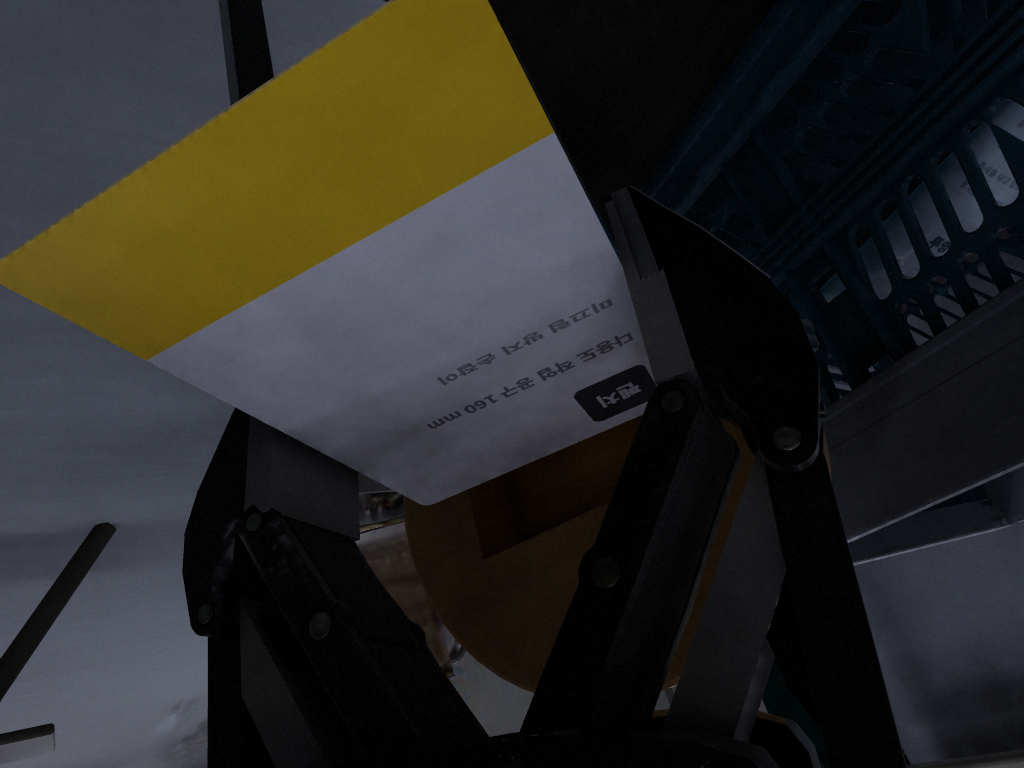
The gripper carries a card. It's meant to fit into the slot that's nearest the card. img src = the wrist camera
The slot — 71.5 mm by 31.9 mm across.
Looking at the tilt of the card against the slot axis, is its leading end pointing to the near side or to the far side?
far side
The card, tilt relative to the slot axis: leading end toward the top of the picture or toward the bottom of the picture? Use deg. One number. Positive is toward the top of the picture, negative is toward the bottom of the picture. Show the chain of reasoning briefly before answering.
Leading end at (534, 403)
50 mm back along its center line: (431, 298)
If it were straight, that would be at (400, 343)
The difference has a component of 52.6 px toward the top of the picture
At about 5.16 px/mm, that's 52.6 / 5.16 = 10.2 mm
Its rear end leans asin(10.2 / 50) = 12° that way, so its leading end points toward the bottom of the picture
Answer: -12
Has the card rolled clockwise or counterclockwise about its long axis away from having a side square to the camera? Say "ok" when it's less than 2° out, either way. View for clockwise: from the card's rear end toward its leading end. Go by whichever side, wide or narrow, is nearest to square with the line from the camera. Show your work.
Across its leading end, its midline runs from (418, 454) to (663, 345)
Square to the camera, that would run from (436, 499) to (632, 306)
So it's rolled about 25° clockwise
Answer: clockwise
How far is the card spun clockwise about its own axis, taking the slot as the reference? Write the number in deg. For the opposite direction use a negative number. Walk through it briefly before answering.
Across its leading end, its midline runs from (418, 454) to (663, 345)
Matched to the slot, that would run from (418, 454) to (663, 345)
So it's rolled about 0°
Answer: 0
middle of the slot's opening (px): (568, 459)
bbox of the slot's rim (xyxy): [457, 350, 707, 560]
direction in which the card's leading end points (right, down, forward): [0.43, 0.43, 0.80]
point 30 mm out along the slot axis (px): (509, 439)
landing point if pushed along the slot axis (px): (576, 421)
